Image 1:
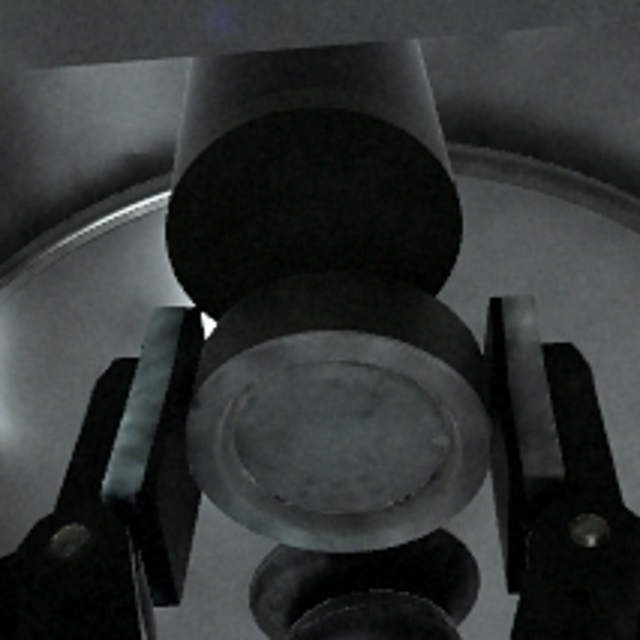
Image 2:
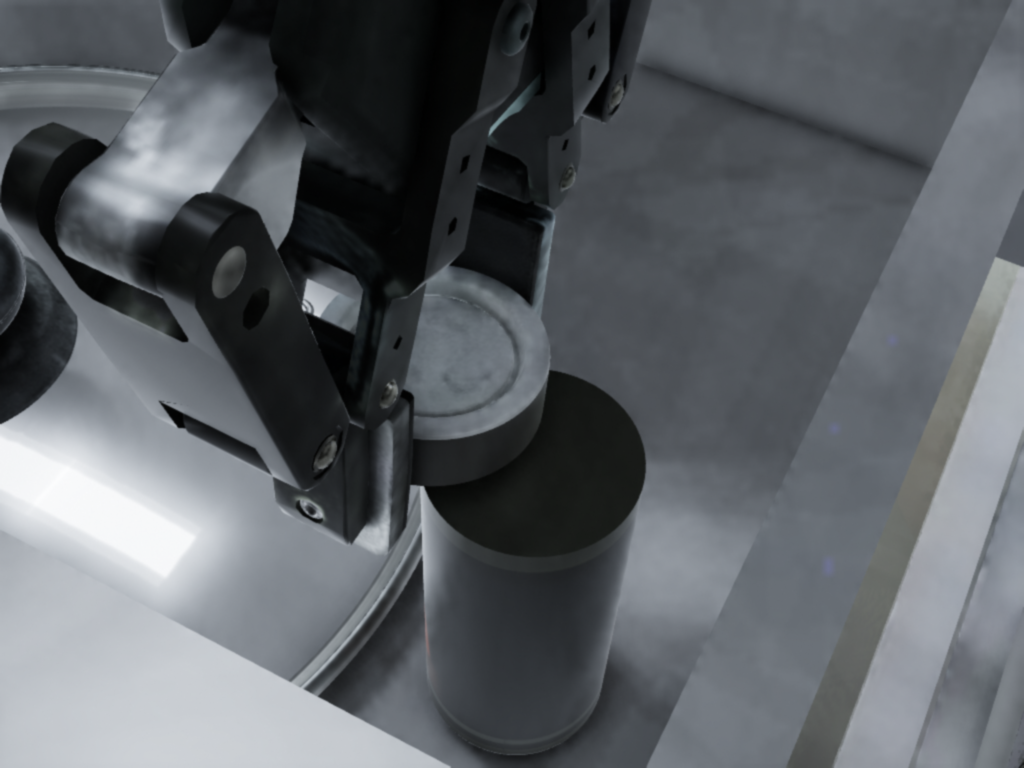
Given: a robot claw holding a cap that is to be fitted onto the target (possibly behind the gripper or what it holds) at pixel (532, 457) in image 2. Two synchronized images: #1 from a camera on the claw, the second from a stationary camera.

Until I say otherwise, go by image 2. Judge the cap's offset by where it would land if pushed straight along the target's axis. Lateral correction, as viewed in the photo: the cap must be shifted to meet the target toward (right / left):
Right
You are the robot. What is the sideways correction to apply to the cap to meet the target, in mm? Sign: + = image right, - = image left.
+18.7 mm
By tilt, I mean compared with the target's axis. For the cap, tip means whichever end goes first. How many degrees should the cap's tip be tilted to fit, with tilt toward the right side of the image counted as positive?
3°
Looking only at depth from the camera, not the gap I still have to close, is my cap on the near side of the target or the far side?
It's on the far side.
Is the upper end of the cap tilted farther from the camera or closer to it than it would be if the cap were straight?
farther
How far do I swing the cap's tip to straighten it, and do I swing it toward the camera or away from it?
5°, away from the camera
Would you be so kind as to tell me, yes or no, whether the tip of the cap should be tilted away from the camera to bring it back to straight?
Yes
